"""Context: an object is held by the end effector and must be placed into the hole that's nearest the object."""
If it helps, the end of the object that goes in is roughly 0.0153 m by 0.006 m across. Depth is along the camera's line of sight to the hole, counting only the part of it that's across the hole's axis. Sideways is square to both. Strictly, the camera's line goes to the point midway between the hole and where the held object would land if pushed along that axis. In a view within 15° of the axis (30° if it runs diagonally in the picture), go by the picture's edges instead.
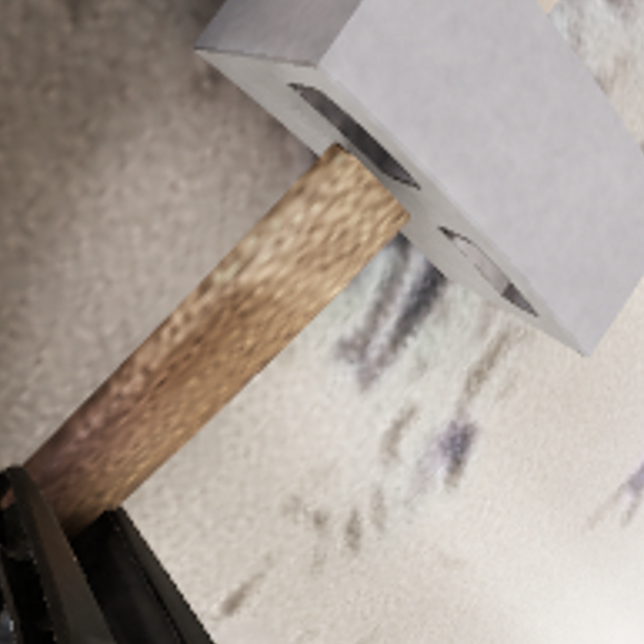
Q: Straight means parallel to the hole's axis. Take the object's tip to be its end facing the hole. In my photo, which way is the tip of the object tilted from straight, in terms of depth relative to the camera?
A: Toward the camera
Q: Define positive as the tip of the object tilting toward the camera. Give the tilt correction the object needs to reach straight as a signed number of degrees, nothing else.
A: -9.4
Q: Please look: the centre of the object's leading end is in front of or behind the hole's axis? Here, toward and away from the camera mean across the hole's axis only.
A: Behind
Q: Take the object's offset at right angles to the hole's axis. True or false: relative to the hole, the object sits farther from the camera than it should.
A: True
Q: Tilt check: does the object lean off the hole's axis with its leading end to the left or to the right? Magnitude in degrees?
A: 7.6 degrees right
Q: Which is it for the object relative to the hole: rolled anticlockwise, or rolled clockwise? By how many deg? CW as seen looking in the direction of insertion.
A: 8.8 degrees clockwise
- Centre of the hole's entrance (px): [358, 136]
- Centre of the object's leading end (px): [376, 179]
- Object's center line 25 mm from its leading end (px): [248, 312]
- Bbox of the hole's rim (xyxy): [297, 89, 412, 183]
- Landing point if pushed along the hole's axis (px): [385, 166]
